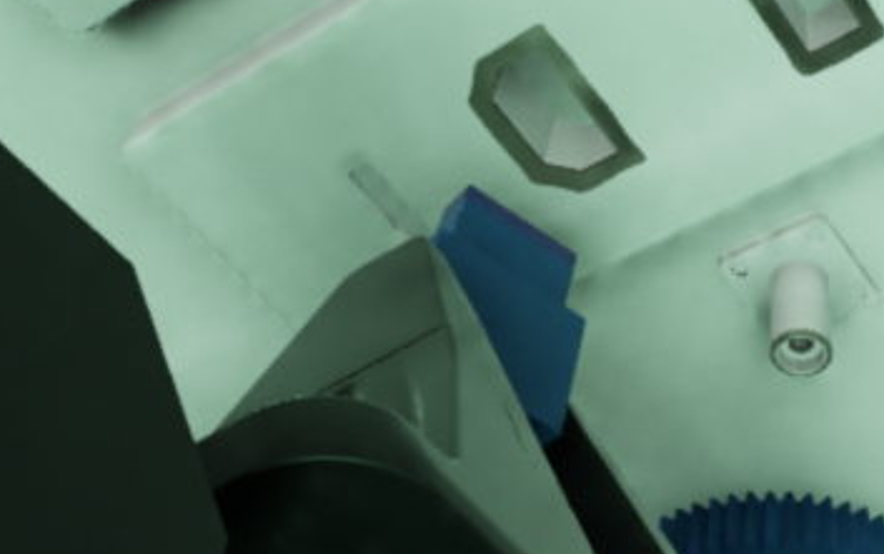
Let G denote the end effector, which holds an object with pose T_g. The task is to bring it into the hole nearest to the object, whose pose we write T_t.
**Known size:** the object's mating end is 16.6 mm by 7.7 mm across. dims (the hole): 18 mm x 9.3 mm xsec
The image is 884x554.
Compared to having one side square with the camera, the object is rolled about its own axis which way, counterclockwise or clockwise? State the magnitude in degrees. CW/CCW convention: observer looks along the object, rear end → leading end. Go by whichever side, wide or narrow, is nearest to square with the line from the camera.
clockwise, 23°
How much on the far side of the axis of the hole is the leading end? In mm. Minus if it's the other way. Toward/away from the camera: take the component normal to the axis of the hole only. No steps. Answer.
10.4
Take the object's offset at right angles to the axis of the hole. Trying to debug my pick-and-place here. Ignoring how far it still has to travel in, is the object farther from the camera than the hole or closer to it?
Farther
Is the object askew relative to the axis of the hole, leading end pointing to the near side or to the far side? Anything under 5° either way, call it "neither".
near side
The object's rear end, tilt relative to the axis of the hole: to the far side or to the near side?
far side
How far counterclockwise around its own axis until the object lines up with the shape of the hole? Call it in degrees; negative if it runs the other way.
-18
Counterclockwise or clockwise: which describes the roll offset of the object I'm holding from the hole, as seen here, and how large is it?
Counterclockwise, 18°.
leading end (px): (507, 235)
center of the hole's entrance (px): (547, 117)
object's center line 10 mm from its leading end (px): (488, 295)
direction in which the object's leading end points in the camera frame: [0.12, -0.60, 0.79]
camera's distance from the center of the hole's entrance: 16.2 cm
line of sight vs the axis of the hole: 34°
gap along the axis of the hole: 12.2 mm
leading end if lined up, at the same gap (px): (531, 172)
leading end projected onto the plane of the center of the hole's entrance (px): (524, 179)
